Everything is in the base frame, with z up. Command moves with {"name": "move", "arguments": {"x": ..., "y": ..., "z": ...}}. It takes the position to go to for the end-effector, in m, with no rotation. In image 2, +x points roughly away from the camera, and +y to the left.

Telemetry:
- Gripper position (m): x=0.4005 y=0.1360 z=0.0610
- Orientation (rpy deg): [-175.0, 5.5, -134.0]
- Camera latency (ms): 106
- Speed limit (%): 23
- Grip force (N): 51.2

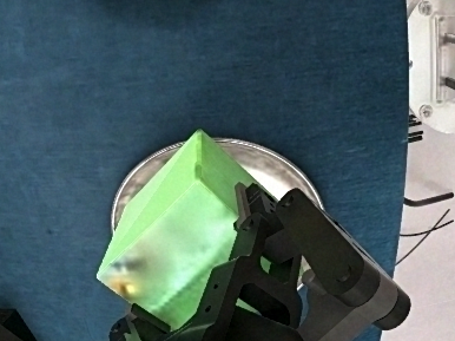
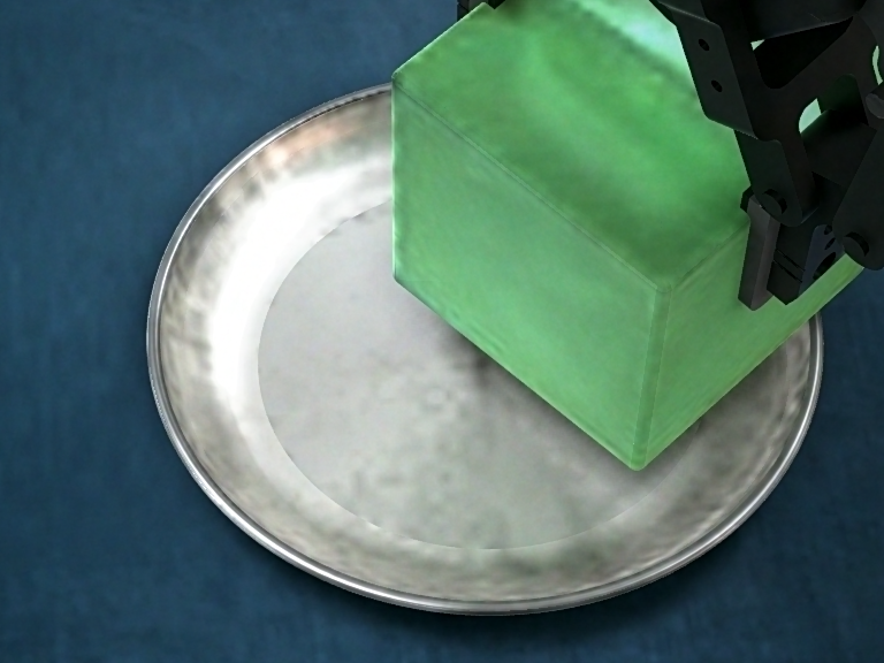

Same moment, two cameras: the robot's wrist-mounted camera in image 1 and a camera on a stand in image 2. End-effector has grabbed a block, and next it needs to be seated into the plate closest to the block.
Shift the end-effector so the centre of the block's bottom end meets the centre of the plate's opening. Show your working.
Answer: Now at x=0.4005 y=0.1360 z=0.0610
Move by x=-0.0075 y=0.0291 z=-0.0070
x: 0.4005 - 0.0075 = 0.3930
y: 0.1360 + 0.0291 = 0.1651
z: 0.0610 - 0.0070 = 0.0540
=> {"name": "move", "arguments": {"x": 0.3930, "y": 0.1651, "z": 0.0540}}
